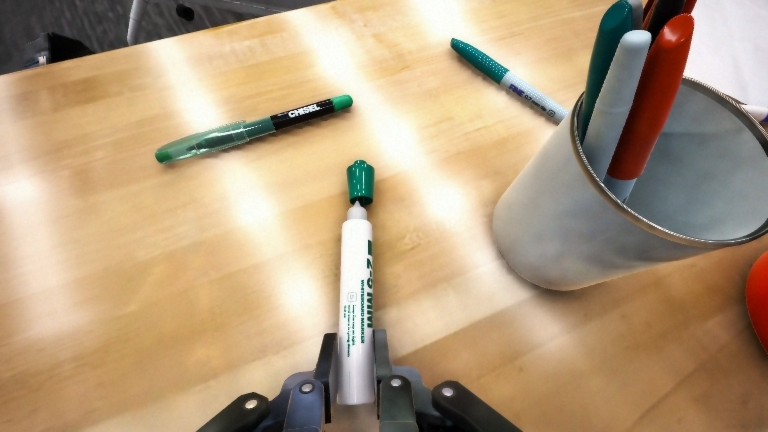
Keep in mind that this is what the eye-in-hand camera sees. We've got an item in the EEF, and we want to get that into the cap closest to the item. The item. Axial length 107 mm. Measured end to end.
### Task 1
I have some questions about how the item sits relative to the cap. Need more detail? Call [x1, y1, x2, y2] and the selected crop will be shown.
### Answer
[310, 180, 410, 280]
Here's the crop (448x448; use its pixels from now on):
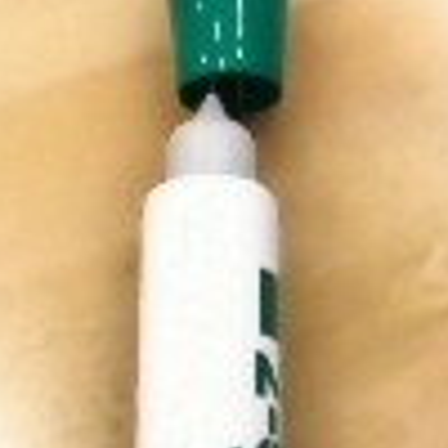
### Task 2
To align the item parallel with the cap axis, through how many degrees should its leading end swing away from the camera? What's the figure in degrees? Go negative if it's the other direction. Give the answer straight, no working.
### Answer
-1
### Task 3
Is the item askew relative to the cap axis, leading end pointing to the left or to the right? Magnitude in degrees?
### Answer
1 degree right
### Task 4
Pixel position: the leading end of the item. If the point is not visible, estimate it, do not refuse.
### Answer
(211, 94)
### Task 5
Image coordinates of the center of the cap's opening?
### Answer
(230, 95)
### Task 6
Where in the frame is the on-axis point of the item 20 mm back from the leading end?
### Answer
(210, 232)
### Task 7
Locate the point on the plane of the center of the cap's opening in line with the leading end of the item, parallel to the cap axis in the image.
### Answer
(211, 90)
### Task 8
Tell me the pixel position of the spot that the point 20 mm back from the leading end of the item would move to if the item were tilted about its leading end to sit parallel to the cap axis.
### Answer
(214, 232)
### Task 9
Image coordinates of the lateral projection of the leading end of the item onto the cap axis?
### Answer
(230, 98)
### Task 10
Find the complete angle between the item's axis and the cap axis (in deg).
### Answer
2
